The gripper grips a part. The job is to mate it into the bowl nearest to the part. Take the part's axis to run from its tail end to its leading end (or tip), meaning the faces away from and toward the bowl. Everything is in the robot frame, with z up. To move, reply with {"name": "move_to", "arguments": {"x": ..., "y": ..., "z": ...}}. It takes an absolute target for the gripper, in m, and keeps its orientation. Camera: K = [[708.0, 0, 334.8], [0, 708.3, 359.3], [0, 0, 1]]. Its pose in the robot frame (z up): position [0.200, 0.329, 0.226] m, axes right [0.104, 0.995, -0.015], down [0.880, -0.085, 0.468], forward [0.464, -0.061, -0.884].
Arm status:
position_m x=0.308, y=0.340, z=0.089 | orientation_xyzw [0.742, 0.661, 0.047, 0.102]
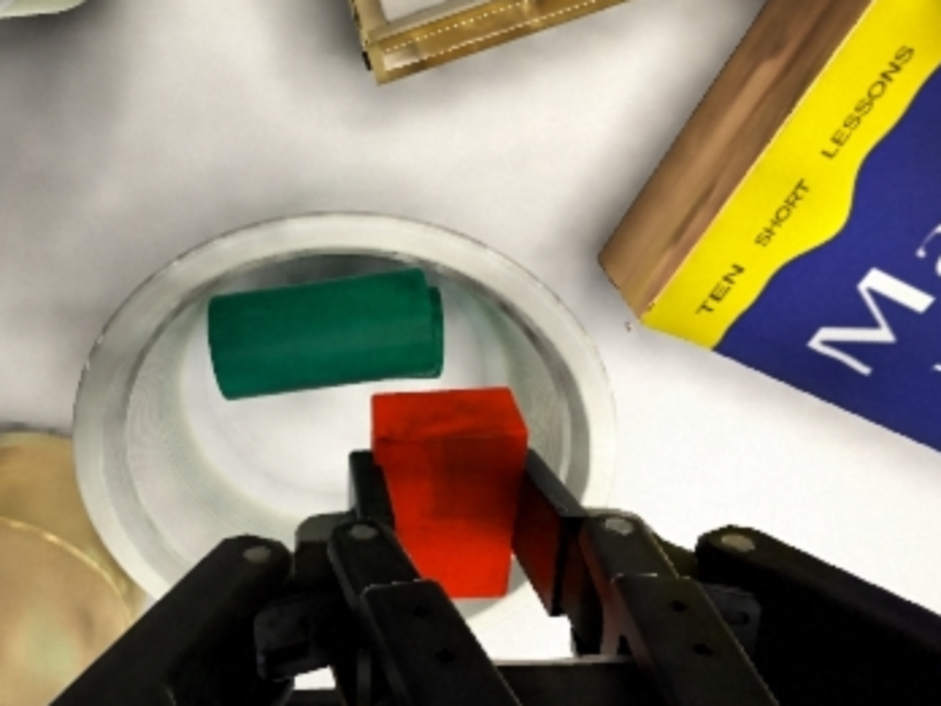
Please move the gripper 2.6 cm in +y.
{"name": "move_to", "arguments": {"x": 0.308, "y": 0.366, "z": 0.089}}
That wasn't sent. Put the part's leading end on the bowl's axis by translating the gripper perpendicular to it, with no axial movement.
{"name": "move_to", "arguments": {"x": 0.322, "y": 0.315, "z": 0.089}}
